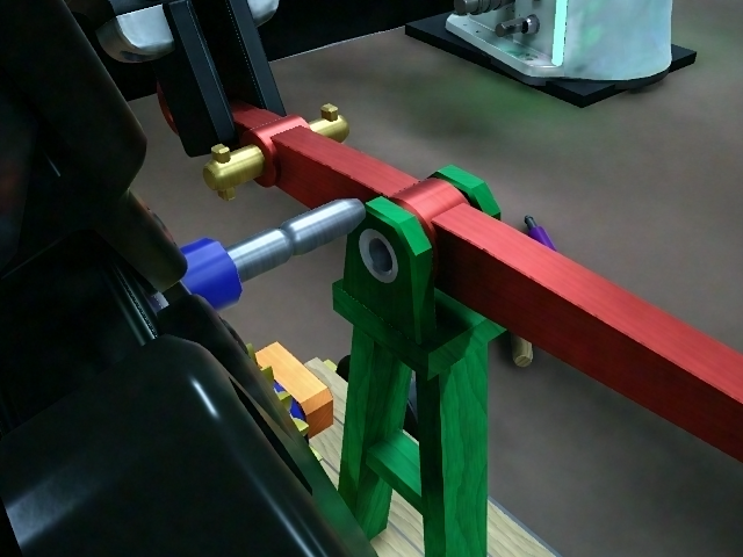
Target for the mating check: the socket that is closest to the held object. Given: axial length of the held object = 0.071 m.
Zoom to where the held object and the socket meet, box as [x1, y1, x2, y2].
[190, 50, 450, 310]
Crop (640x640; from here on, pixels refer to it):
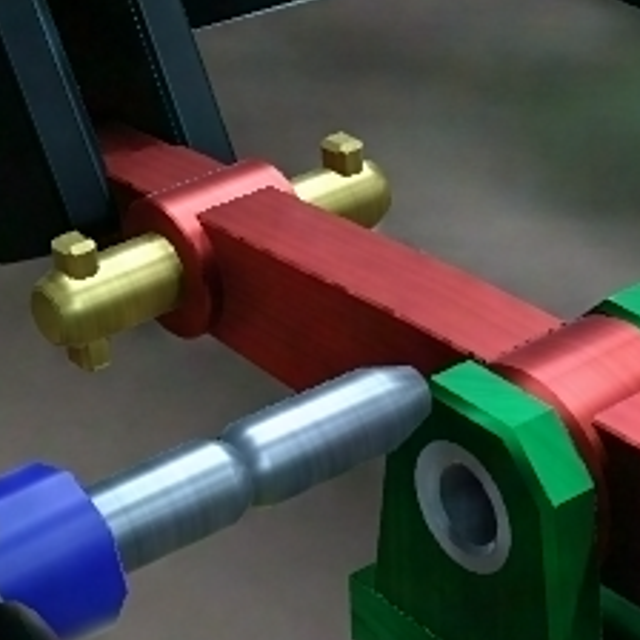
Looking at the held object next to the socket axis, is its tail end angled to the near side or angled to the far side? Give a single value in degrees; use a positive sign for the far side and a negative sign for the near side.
-1
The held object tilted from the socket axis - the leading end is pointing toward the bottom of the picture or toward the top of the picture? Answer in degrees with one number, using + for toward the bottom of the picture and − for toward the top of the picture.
0
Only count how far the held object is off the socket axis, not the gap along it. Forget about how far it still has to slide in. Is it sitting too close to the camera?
Yes
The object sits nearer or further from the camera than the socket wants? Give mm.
Nearer, 5 mm.
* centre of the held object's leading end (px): (414, 392)
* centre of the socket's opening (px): (463, 507)
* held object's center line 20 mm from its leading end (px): (209, 484)
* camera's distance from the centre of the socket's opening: 15.9 cm
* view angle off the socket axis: 57°
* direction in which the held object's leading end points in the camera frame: [0.75, -0.39, 0.54]
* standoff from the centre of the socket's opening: 3 mm
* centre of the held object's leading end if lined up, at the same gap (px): (436, 520)
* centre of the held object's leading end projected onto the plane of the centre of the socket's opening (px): (441, 379)
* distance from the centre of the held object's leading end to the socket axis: 11 mm
